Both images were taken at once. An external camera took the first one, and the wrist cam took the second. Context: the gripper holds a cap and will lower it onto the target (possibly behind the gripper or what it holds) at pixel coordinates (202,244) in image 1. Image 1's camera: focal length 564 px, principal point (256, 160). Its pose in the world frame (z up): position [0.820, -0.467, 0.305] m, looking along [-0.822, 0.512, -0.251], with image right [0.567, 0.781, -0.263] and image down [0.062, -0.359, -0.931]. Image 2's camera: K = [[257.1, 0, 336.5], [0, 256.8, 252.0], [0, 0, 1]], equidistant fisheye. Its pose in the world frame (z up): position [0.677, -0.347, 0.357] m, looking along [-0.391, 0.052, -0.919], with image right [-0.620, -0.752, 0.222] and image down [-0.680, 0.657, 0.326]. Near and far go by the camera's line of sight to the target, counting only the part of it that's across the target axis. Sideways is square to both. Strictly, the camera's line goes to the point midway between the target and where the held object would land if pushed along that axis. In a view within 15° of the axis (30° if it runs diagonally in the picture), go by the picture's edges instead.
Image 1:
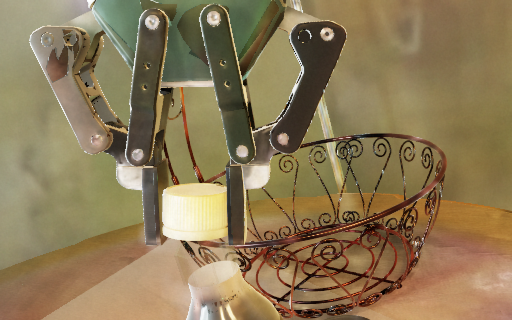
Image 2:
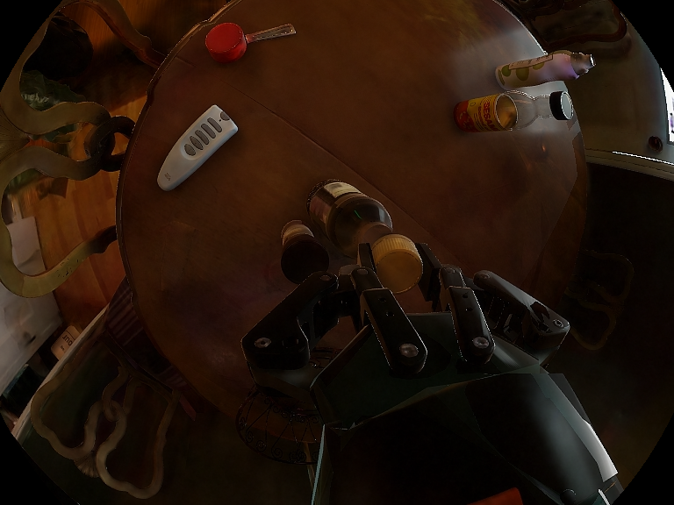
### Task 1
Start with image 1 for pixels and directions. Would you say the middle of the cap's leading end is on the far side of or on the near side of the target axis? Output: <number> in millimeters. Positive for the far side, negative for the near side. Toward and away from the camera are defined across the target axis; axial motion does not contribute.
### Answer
4
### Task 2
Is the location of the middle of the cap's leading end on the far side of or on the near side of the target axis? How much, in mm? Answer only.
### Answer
4 mm to the far side
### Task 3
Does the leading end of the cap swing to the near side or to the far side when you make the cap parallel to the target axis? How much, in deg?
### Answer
4 degrees to the far side
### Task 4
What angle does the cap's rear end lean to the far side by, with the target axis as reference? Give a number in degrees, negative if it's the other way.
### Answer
4
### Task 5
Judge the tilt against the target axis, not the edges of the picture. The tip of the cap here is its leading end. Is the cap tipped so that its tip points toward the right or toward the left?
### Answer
Its tip points toward the left.
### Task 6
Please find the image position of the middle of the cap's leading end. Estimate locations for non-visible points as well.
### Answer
(197, 230)
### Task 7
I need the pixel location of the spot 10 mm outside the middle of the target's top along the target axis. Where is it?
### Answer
(196, 224)
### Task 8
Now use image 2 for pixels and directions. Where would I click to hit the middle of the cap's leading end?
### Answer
(392, 257)
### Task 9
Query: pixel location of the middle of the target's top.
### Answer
(388, 250)
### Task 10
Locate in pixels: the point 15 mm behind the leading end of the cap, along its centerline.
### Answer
(396, 269)
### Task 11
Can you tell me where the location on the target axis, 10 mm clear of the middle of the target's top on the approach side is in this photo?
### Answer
(394, 255)
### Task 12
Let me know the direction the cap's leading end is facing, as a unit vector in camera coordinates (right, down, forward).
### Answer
[0.04, -0.46, 0.89]
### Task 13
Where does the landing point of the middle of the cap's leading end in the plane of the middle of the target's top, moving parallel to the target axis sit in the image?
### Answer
(389, 254)
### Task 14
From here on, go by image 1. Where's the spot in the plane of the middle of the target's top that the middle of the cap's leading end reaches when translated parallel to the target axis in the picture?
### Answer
(201, 241)
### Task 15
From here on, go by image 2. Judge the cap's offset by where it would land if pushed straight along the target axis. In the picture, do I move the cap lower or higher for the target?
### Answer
Move it higher in the picture.
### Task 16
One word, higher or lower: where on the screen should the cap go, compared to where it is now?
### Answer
higher
